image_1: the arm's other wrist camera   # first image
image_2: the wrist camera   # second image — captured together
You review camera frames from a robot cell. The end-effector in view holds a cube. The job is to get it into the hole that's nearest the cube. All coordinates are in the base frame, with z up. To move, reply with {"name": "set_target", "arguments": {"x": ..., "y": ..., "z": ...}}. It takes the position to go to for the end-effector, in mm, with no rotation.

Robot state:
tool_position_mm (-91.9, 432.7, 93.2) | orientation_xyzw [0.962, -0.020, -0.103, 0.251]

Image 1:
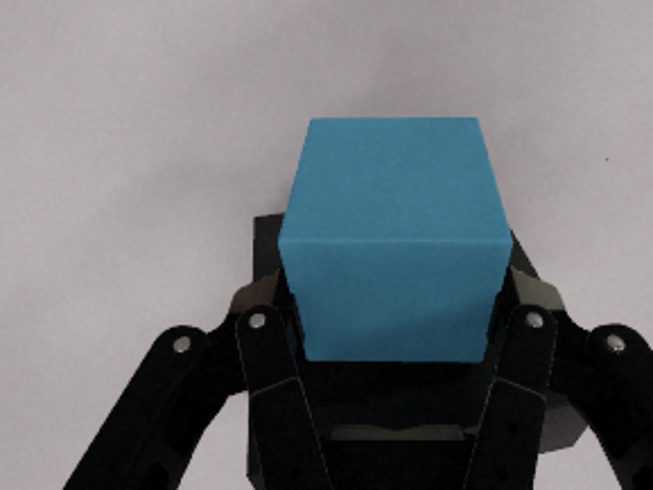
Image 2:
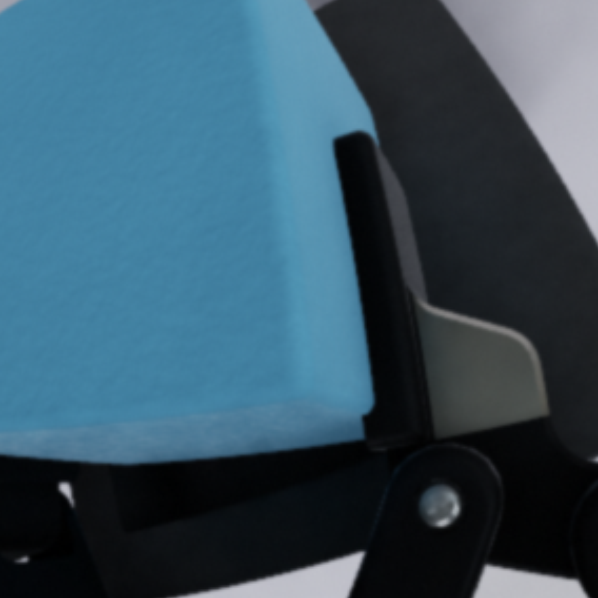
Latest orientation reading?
[0.962, -0.020, -0.103, 0.251]
